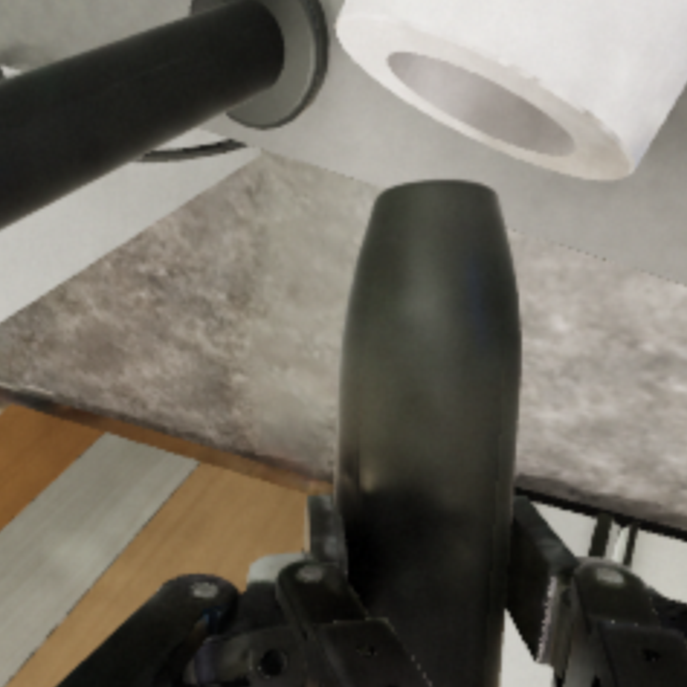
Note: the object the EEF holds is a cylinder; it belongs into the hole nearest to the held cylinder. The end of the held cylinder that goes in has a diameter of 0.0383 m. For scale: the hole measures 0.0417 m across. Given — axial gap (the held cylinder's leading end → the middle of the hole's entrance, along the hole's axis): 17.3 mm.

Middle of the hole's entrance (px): [479, 107]
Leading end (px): [435, 192]
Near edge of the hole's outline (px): [492, 81]
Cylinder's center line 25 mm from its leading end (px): [430, 315]
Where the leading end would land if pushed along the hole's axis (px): [479, 106]
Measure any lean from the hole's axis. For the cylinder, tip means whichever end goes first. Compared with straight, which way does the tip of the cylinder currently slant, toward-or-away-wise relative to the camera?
Away from the camera
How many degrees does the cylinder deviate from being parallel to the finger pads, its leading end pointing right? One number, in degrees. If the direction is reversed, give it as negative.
0
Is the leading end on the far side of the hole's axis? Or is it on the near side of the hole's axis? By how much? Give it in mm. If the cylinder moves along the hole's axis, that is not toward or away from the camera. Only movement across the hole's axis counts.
Can't tell exactly from this view: somewhere between 7 mm to the near side and 4 mm to the far side. I'd look again from closer, or from another side.
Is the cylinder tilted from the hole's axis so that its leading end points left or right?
Left
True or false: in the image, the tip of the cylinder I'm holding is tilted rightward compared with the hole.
False
